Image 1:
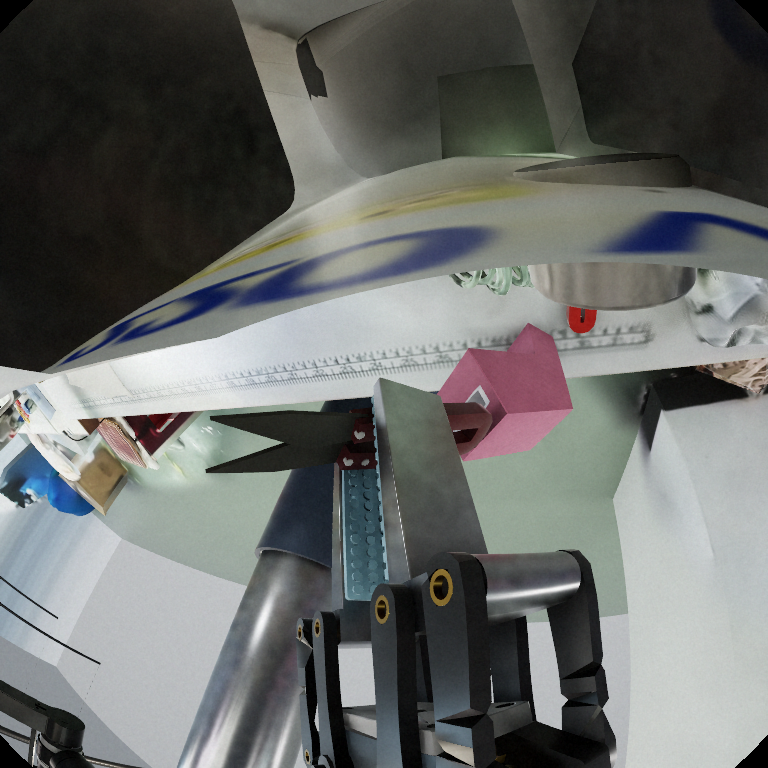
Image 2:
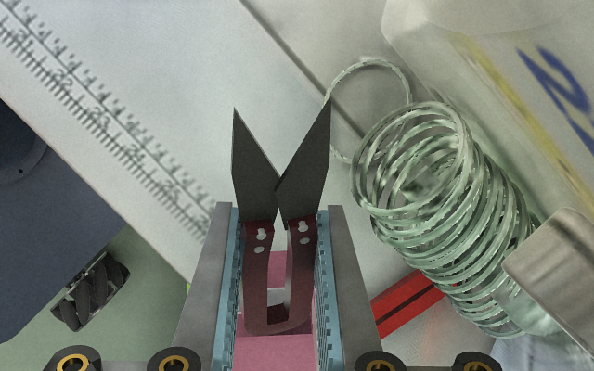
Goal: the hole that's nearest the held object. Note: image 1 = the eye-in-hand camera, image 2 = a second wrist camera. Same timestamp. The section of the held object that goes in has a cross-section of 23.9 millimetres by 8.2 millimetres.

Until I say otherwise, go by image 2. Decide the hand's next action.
Tilt the held object's tail end 5° left and 6° farther from the camera, pivoting on its leading end. Turn it 13° clockwise, as seen from its tail end. Move the held object 4.2 mm left and 14.0 mm farther from the camera. Then guide it straight in.
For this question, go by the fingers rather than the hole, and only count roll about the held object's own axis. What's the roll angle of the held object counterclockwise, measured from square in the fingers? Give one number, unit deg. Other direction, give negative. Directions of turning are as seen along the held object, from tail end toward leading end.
14
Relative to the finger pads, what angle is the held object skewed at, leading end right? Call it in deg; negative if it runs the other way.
0
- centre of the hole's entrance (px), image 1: (468, 413)
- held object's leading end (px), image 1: (481, 428)
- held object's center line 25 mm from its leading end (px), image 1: (441, 432)
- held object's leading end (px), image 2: (275, 323)
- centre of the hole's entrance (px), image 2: (259, 300)
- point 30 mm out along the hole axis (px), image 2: (249, 254)
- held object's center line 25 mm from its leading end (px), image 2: (276, 291)
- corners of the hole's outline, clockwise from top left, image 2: (228, 292), (291, 288), (291, 309), (226, 312)
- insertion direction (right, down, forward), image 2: [0.06, 0.68, 0.73]
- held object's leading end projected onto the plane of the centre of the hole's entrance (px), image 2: (275, 329)
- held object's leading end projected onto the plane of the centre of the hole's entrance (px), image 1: (487, 427)
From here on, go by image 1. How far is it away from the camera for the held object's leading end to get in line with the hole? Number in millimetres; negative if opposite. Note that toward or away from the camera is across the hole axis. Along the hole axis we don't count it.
12.8
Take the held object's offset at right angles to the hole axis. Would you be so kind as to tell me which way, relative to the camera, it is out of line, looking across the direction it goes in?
Toward the camera
